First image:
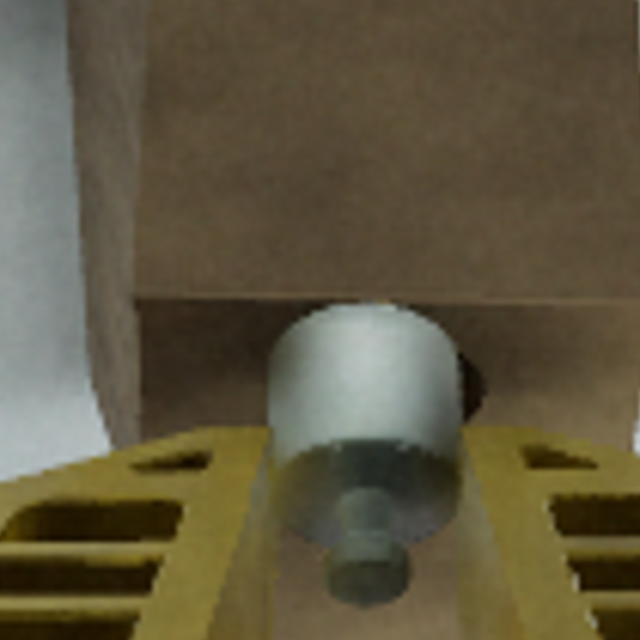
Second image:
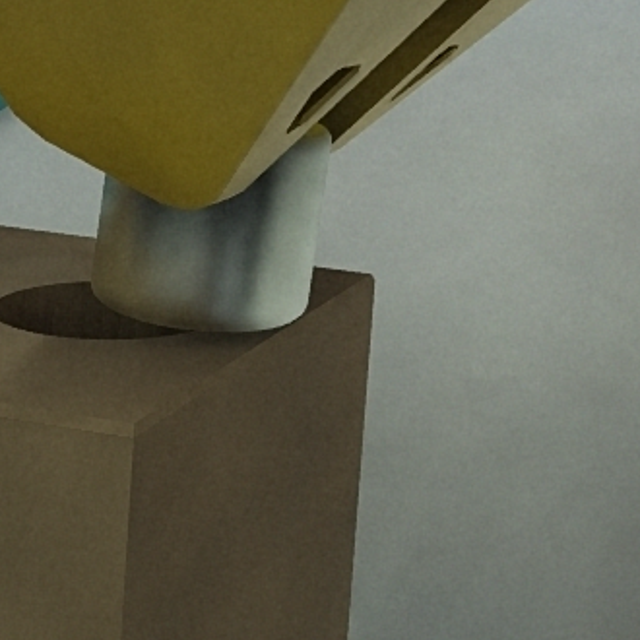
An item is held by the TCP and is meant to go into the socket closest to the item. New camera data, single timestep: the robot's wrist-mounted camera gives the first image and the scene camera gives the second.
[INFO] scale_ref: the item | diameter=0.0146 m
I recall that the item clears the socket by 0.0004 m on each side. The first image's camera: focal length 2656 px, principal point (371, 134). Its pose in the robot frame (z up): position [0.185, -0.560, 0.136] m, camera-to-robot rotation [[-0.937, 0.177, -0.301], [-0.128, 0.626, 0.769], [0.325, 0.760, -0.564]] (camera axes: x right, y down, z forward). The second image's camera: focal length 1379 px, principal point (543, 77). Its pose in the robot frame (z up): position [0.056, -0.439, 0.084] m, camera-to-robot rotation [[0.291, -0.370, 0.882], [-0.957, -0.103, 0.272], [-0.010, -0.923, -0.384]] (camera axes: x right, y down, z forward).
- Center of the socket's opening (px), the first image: (388, 392)
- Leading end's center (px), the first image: (363, 360)
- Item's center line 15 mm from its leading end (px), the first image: (366, 520)
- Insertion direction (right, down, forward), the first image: [0.00, -0.78, 0.63]
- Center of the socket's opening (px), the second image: (110, 308)
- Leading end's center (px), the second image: (199, 301)
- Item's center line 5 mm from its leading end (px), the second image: (209, 230)
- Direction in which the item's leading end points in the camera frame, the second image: [-0.16, 0.98, 0.10]
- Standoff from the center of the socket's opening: 1 mm
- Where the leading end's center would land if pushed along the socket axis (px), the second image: (199, 311)
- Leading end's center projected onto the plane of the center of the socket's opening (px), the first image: (363, 352)
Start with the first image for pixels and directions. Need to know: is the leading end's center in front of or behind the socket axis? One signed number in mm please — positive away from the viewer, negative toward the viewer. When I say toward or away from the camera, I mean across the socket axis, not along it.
-6
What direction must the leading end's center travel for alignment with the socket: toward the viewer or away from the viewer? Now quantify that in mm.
Away, 6 mm
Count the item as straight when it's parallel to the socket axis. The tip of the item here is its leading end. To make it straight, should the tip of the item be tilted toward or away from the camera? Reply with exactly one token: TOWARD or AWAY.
TOWARD
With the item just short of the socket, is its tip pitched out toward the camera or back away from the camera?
Back away from the camera
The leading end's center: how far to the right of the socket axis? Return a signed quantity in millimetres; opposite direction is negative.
-2
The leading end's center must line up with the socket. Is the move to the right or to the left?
Right
